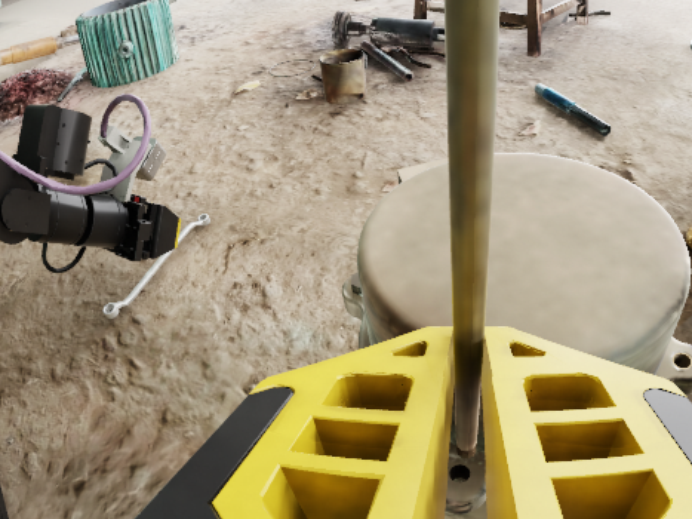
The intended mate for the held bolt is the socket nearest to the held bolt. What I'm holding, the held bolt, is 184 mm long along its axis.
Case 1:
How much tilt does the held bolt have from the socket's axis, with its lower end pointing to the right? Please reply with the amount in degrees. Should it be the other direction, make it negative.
0
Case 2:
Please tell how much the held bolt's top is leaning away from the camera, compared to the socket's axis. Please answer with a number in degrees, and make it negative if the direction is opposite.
-8
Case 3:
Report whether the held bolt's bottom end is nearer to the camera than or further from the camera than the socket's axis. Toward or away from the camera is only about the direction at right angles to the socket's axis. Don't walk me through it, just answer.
further
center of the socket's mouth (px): (459, 473)
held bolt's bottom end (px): (466, 450)
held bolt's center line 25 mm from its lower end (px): (466, 418)
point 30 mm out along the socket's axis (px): (458, 424)
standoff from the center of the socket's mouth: 8.2 mm
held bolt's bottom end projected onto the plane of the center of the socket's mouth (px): (466, 462)
